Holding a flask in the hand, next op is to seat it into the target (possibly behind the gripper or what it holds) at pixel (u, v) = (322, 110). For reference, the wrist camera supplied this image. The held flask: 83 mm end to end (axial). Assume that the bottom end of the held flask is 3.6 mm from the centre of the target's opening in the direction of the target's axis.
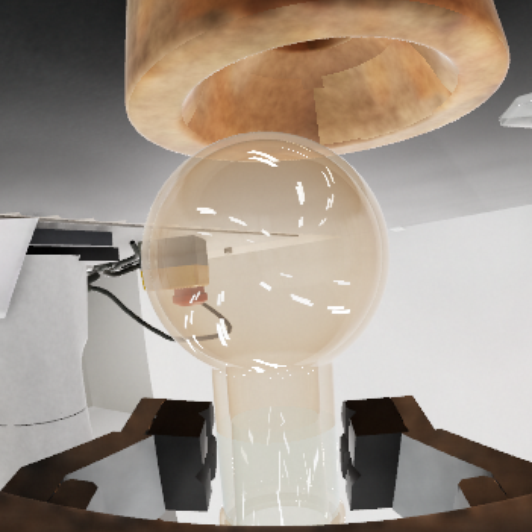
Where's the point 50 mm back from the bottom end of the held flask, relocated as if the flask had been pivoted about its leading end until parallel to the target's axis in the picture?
(289, 382)
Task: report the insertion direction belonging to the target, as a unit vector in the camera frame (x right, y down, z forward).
[-0.12, -0.98, 0.13]
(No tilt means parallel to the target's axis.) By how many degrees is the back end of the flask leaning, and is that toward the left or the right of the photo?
4°, toward the left.
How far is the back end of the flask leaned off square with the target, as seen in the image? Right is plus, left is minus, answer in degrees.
-4°
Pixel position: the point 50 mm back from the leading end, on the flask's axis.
(272, 384)
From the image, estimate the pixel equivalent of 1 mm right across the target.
4.9
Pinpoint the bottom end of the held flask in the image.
(260, 138)
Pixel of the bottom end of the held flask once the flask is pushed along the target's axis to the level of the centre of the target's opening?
(258, 122)
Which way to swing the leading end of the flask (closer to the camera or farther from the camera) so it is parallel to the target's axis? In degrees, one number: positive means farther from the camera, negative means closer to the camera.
-1
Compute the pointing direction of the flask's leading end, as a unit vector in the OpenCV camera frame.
[-0.05, -0.99, 0.14]
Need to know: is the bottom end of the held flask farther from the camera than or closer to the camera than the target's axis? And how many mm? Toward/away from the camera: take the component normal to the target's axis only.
farther, 2 mm
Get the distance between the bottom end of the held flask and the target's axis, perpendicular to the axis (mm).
14 mm
